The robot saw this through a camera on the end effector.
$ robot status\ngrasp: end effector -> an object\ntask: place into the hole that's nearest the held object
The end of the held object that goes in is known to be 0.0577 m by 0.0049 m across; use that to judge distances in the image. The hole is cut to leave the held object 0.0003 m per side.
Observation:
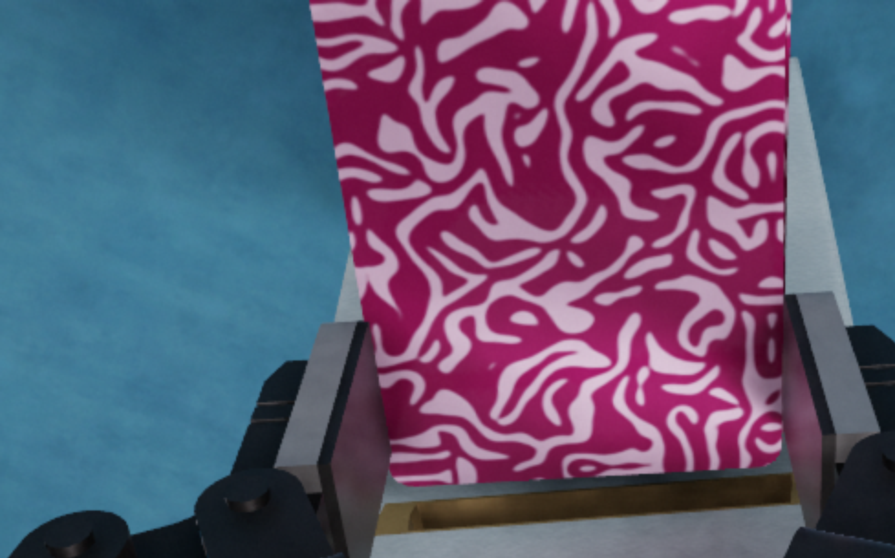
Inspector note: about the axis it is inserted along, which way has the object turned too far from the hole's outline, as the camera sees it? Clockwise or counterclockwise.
counterclockwise
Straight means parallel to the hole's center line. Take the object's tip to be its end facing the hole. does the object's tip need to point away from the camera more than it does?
yes
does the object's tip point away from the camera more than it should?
no
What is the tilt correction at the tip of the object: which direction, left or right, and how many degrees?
Right, 5°
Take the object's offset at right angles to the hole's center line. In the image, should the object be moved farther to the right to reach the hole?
Yes
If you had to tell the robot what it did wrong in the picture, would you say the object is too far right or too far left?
I'd say it's too far left.
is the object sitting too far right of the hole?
no
